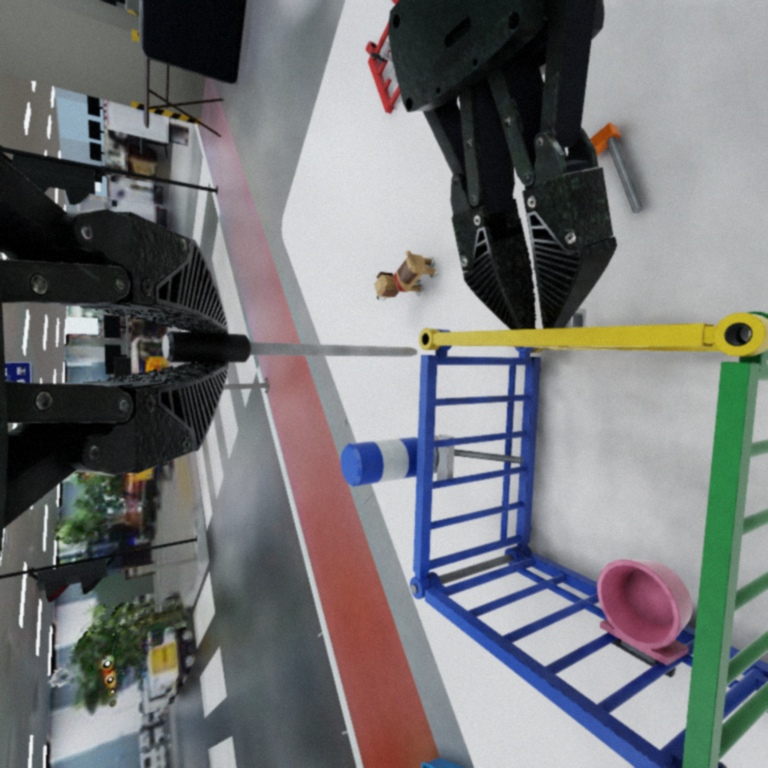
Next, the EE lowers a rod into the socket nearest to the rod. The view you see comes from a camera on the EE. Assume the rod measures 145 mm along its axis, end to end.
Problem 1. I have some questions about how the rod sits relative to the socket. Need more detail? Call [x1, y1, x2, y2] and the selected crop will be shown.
[360, 300, 460, 400]
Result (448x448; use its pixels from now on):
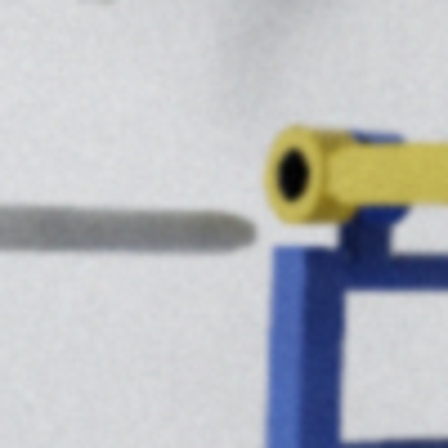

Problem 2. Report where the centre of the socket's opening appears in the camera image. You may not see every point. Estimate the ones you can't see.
(292, 175)

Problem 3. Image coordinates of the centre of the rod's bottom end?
(248, 233)

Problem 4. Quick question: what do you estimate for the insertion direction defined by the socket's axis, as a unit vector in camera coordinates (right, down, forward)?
[0.85, -0.02, 0.53]

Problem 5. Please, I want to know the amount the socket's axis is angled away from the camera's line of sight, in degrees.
53°

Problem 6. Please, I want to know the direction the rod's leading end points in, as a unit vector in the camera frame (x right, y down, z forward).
[0.76, -0.03, 0.65]

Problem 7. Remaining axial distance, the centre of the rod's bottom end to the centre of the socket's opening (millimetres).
8 mm

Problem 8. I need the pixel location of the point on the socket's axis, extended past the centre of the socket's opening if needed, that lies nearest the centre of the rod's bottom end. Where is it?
(244, 173)

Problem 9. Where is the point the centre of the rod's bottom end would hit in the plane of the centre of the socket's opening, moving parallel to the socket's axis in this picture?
(297, 234)

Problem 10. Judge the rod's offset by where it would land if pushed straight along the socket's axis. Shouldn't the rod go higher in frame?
Yes

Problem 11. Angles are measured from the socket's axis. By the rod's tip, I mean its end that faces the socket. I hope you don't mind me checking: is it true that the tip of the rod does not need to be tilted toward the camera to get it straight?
No

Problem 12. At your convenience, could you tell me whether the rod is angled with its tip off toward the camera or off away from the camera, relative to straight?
Away

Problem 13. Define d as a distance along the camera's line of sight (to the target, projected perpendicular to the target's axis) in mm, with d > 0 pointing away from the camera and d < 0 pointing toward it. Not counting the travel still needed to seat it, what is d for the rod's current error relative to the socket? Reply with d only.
-2

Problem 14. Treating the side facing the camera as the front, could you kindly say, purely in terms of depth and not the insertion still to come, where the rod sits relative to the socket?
In front of it

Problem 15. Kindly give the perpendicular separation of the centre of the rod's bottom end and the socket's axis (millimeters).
9 mm
